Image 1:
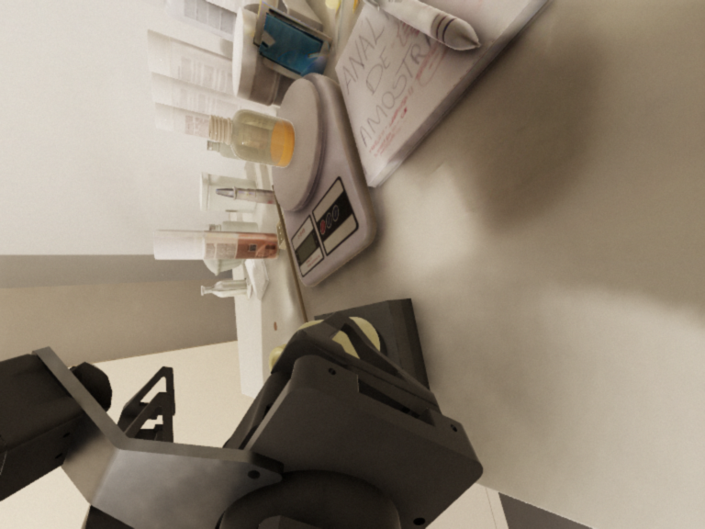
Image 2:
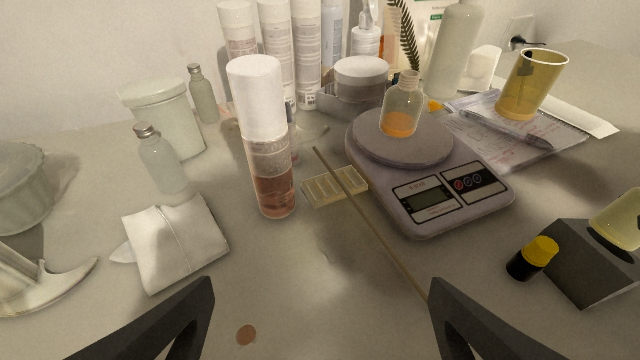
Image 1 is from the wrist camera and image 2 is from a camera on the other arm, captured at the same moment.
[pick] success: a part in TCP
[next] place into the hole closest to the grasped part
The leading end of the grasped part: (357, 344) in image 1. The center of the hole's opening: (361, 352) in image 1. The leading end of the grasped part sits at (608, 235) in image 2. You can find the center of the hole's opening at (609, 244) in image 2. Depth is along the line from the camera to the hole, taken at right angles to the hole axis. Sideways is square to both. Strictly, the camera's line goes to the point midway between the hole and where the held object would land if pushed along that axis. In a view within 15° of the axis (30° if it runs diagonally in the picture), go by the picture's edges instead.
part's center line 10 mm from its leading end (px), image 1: (349, 346)
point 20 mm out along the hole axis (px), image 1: (345, 357)
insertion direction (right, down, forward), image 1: [0.57, 0.08, 0.82]
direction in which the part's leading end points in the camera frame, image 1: [0.57, 0.10, 0.82]
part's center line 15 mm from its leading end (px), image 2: (623, 225)
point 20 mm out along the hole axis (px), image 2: (630, 231)
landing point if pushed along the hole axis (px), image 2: (603, 238)
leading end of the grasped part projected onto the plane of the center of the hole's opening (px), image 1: (361, 343)
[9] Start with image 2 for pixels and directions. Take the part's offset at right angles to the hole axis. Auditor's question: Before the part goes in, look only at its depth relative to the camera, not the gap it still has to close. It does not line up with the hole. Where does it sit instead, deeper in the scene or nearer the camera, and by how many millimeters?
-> Deeper in the scene, 2 mm
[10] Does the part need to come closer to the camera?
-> Yes.
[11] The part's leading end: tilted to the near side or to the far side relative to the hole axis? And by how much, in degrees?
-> 1° to the near side
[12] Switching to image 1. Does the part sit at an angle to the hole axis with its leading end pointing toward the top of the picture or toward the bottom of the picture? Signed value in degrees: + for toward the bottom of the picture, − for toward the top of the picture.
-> 1
